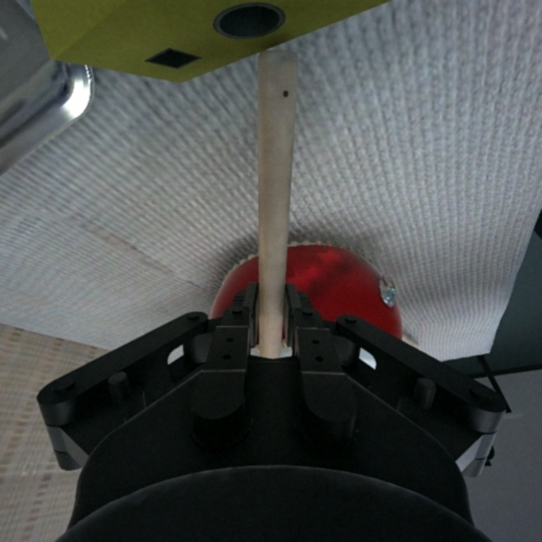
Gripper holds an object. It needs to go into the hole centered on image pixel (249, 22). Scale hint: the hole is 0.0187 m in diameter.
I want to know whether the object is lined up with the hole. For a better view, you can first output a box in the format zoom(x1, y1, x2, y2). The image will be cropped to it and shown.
zoom(160, 0, 420, 260)
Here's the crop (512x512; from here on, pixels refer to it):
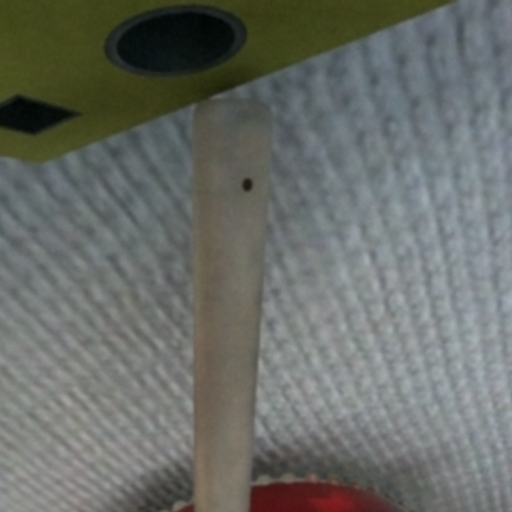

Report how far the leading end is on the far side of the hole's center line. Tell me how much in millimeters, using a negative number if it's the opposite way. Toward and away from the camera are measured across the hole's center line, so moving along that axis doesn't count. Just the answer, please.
16

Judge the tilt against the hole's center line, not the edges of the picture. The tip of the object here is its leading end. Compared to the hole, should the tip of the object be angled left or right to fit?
Left.

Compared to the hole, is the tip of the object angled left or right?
Right.

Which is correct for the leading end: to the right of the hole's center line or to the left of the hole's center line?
right

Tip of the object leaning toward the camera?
Yes

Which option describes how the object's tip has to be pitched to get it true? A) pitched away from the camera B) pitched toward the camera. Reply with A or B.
A
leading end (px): x=233, y=101
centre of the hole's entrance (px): x=176, y=45
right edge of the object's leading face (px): x=272, y=102
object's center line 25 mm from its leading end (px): x=228, y=253
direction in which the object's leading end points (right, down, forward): [0.02, -0.83, -0.55]
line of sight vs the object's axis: 82.9°
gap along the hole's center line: 3 mm
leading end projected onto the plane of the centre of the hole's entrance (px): x=231, y=78
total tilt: 11.8°
